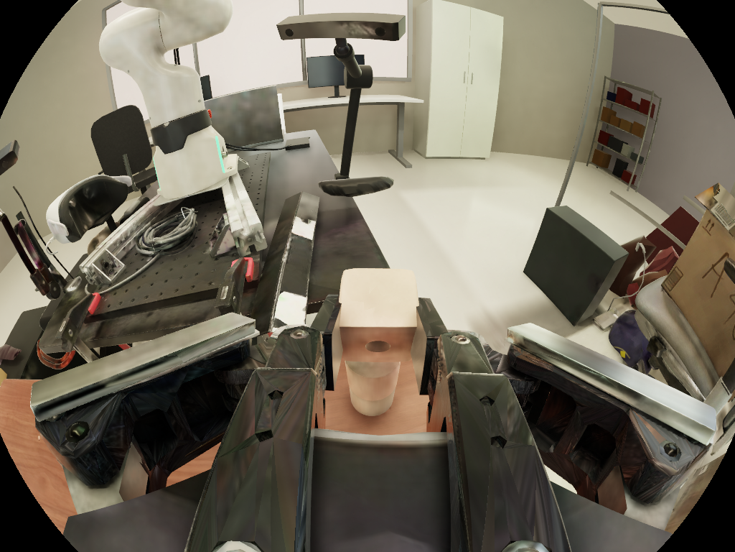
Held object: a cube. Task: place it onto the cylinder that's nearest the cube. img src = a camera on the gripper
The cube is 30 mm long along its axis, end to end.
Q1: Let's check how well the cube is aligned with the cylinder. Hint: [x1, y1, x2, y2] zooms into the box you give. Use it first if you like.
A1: [300, 240, 460, 400]
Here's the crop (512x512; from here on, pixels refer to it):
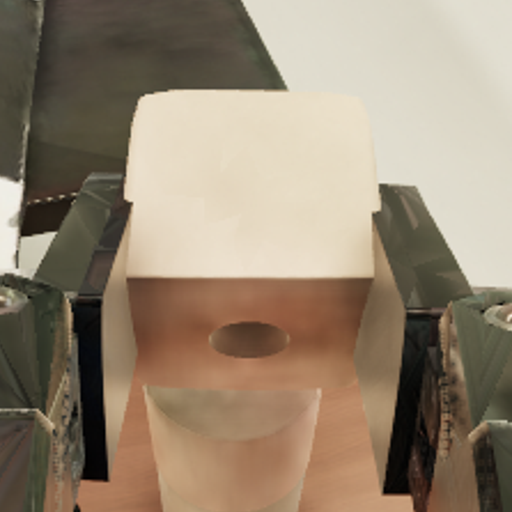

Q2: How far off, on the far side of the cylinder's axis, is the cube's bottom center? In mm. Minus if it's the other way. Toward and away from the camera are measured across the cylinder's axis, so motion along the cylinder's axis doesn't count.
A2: 0.3

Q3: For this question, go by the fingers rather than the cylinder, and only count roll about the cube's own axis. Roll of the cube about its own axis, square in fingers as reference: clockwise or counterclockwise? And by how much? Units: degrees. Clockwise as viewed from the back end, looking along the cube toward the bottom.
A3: 1.3 degrees counterclockwise

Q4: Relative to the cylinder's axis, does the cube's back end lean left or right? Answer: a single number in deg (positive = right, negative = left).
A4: 0.5

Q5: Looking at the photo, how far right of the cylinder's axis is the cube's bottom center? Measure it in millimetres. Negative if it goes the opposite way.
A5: 2.0

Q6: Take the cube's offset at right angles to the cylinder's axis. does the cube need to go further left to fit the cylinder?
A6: yes

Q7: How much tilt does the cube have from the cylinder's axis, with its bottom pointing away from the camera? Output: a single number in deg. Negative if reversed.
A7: 7.4

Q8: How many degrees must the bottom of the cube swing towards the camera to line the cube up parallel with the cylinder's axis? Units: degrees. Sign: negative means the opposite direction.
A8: 7.4

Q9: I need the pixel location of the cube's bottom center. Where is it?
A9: [247, 303]

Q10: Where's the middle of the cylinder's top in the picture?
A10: [232, 359]

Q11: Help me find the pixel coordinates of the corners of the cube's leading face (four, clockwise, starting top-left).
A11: [150, 222], [344, 224], [356, 391], [137, 388]

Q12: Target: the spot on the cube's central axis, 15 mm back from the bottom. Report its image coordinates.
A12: [249, 246]

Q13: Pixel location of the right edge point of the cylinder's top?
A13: [326, 359]

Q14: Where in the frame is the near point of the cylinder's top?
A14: [231, 441]

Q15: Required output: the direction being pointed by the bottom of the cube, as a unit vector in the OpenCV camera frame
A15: [0.01, 0.67, 0.75]

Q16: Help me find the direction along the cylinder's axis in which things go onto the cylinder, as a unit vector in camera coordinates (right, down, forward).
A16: [0.01, 0.76, 0.65]

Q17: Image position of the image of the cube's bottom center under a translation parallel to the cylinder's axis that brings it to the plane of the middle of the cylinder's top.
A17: [246, 357]
